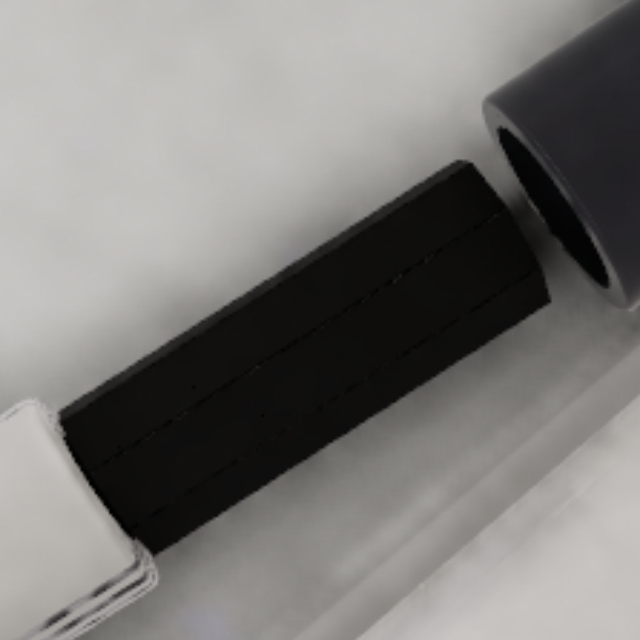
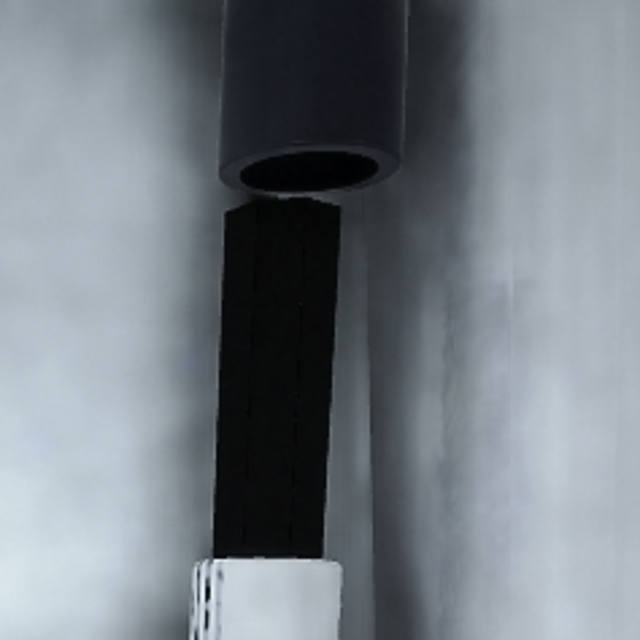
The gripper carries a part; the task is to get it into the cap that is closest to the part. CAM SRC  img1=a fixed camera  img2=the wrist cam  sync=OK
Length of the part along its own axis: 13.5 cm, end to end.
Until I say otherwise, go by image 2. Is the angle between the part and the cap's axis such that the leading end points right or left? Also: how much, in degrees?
0.7° right
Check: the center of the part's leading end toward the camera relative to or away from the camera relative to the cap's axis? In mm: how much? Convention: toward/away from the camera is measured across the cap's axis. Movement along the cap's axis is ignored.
2.6 mm away
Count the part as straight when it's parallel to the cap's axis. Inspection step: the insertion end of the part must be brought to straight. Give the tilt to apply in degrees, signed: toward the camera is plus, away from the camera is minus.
4.2°
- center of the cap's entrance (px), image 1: [557, 205]
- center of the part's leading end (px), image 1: [504, 230]
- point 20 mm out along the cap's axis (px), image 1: [350, 353]
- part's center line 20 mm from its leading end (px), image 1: [294, 364]
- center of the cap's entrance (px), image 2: [308, 169]
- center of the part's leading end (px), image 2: [283, 217]
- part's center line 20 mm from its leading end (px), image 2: [274, 402]
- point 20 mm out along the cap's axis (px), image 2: [301, 362]
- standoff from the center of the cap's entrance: 4.1 mm
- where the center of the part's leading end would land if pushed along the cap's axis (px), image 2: [284, 177]
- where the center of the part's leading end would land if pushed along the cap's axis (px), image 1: [545, 201]
